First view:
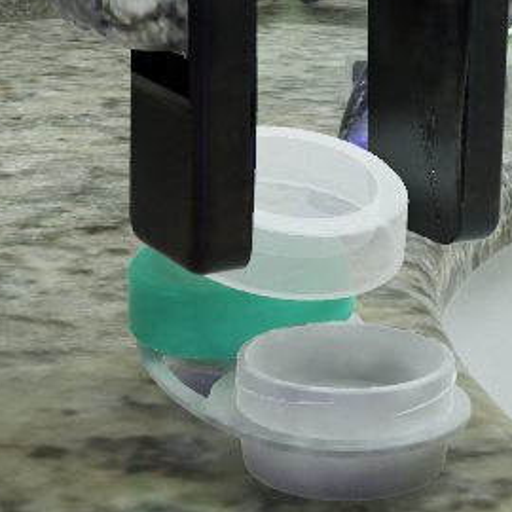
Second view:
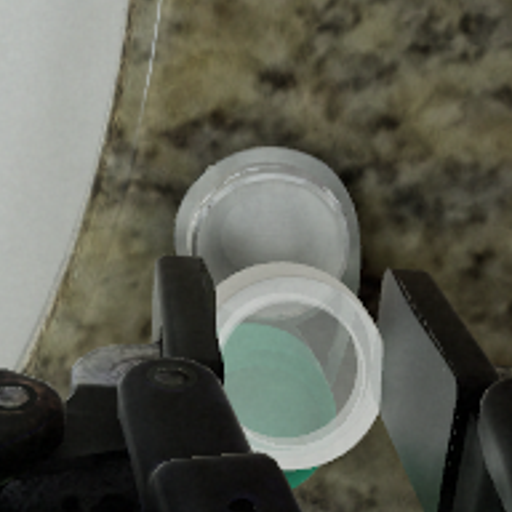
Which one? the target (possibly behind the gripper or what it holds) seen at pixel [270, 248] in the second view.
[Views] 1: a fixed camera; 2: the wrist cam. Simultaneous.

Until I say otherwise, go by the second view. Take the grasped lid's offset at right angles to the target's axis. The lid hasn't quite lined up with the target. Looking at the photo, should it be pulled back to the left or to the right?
It should be pulled back to the right.
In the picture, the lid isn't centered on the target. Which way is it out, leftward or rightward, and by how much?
Leftward, 4.2 mm
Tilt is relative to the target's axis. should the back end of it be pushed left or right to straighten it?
left
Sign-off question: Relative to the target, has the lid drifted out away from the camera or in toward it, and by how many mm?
Out away from the camera, 13.8 mm
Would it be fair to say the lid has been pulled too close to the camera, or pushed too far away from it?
pushed
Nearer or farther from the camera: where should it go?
nearer
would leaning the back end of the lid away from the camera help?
yes
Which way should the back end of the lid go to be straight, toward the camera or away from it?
Away from the camera, by 15°.
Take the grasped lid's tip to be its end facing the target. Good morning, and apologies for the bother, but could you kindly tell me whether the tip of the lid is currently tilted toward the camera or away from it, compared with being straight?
Away
